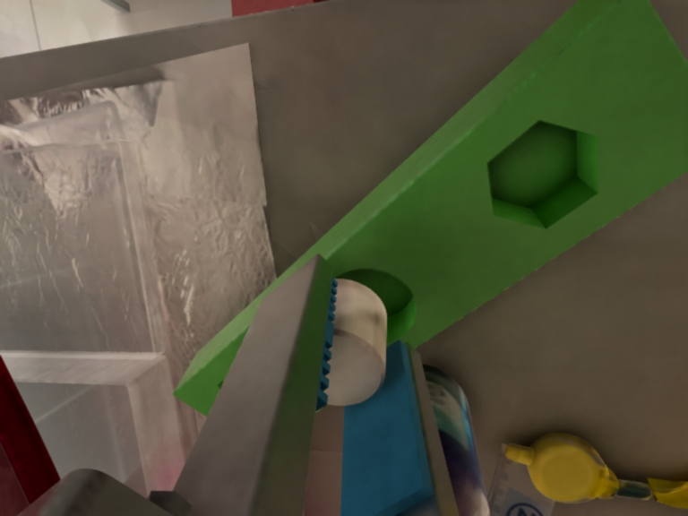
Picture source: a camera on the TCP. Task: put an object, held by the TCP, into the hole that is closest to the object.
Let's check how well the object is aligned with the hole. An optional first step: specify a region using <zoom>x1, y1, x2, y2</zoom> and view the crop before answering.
<zoom>230, 220, 480, 470</zoom>
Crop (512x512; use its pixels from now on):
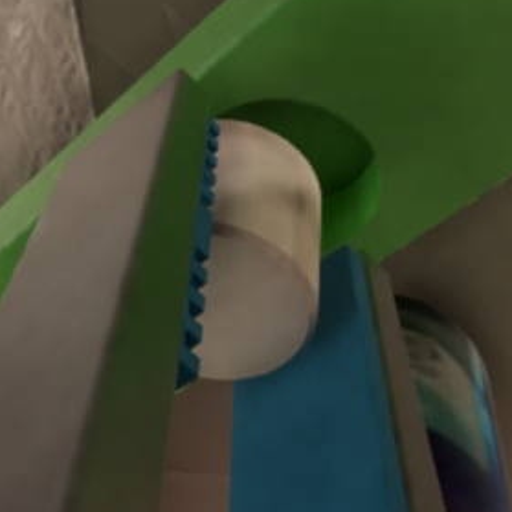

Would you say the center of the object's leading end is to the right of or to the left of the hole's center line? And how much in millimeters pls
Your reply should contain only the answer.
left, 7.8 mm

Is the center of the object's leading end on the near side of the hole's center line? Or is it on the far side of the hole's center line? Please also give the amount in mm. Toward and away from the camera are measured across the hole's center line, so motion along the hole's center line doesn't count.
near side, 2.3 mm

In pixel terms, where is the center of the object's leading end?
[231, 195]

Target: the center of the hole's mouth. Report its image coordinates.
[284, 181]

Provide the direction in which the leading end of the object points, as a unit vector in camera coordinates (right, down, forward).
[0.11, -0.50, 0.86]

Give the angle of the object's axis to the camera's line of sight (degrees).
39°

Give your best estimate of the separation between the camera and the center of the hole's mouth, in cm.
13.3 cm

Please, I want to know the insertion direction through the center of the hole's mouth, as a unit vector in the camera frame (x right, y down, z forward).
[0.11, -0.50, 0.86]

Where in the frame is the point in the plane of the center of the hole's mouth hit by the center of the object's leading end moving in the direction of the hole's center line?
[237, 162]

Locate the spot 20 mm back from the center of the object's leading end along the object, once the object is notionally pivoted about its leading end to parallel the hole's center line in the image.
[213, 293]
